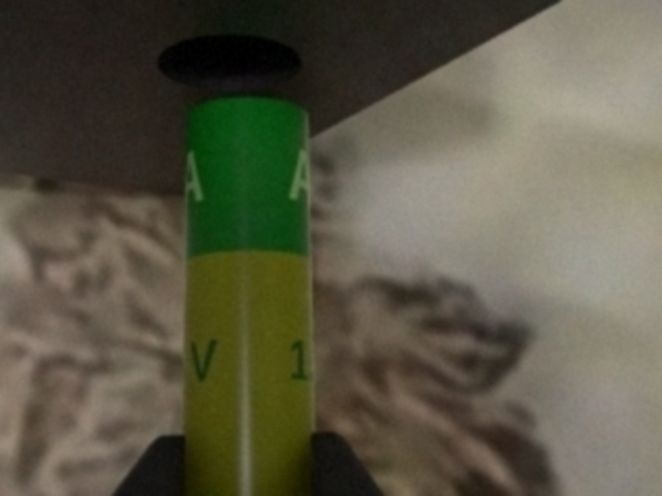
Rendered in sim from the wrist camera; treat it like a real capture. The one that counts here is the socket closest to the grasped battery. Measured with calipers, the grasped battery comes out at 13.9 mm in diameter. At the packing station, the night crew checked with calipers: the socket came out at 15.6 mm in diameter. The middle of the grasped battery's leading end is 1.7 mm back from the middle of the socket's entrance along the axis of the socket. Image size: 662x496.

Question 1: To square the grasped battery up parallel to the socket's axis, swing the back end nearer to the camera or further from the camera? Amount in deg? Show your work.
If it were straight, the grasped battery would be seen about 69° from end-on
It's seen about 71° from end-on
Its back end leans 71 - 69 = 2° further from the camera, so its leading end points nearer to the camera
So: Nearer, 2°
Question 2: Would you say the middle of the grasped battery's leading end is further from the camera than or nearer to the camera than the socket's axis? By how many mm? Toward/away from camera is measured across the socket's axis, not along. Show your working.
Leading end at (247, 105), socket at (229, 64)
Gap along the axis ≈ 1.7 mm
Pushed straight in, it lands at (247, 92)
Its miss has a component of 27.5 px further from the camera
Scale that way ≈ 3.38 px/mm
Offset = 27.5 / 3.38 = 8.1 mm
So: Further, 8.1 mm
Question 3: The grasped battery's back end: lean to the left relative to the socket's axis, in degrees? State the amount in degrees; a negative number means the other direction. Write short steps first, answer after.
Leading end at (247, 105)
30 mm back along its center line: (248, 371)
If it were straight, that would be at (250, 370)
The difference has a component of 1.7 px to the left
At about 9.42 px/mm, that's 1.7 / 9.42 = 0.2 mm
Its back end leans asin(0.2 / 30) = 0° that way
So: 0
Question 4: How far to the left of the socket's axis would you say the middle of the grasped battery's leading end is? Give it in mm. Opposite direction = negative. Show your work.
Leading end at (247, 105), socket at (229, 64)
Gap along the axis ≈ 1.7 mm
Pushed straight in, it lands at (247, 92)
Its miss has a component of 17.6 px to the right
Scale that way ≈ 8.91 px/mm
Offset = 17.6 / 8.91 = 2.0 mm
So: -2.0
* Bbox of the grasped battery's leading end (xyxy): [186, 85, 307, 124]
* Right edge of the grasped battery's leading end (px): (308, 105)
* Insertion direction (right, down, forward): [-0.03, -0.94, 0.34]
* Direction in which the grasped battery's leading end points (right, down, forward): [-0.02, -0.95, 0.31]
